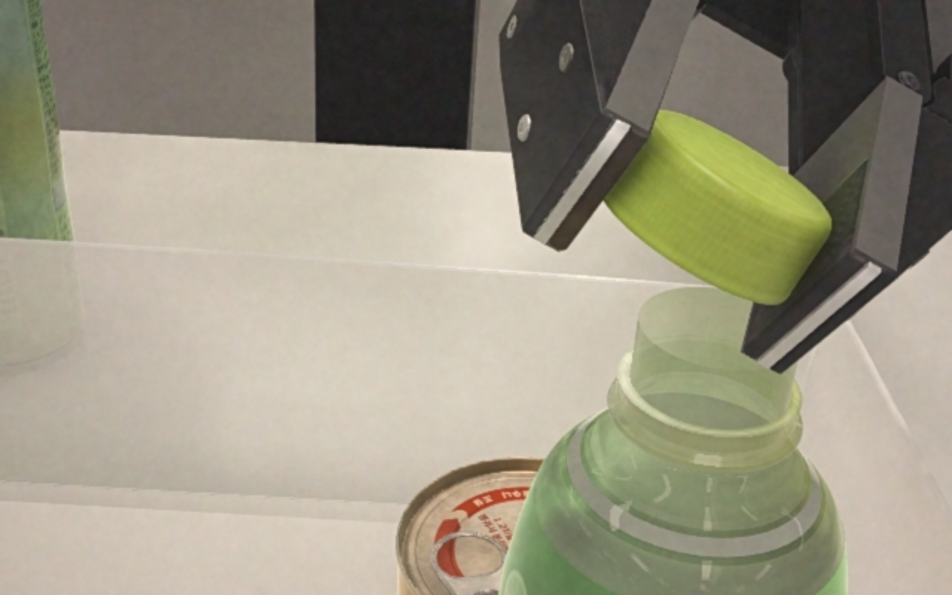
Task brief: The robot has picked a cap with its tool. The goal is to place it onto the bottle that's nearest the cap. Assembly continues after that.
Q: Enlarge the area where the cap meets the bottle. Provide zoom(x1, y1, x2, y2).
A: zoom(390, 40, 890, 540)
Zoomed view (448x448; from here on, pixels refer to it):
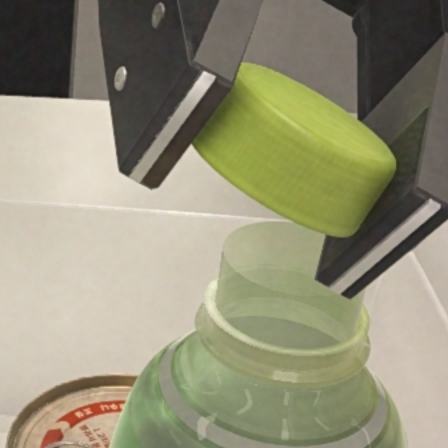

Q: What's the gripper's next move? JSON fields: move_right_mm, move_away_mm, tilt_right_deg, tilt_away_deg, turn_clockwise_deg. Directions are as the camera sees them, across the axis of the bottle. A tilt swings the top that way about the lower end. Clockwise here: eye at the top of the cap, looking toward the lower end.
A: {"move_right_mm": 6.0, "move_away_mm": 15.2, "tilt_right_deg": -23, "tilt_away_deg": -9, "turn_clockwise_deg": 0}
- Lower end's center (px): [271, 177]
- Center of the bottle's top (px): [295, 256]
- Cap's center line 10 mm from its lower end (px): [307, 123]
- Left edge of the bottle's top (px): [222, 243]
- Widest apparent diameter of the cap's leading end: 197 px
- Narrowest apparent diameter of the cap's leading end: 52 px
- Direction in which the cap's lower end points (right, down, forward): [-0.46, 0.79, 0.40]
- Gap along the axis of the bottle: 21.4 mm
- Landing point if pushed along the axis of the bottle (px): [251, 294]
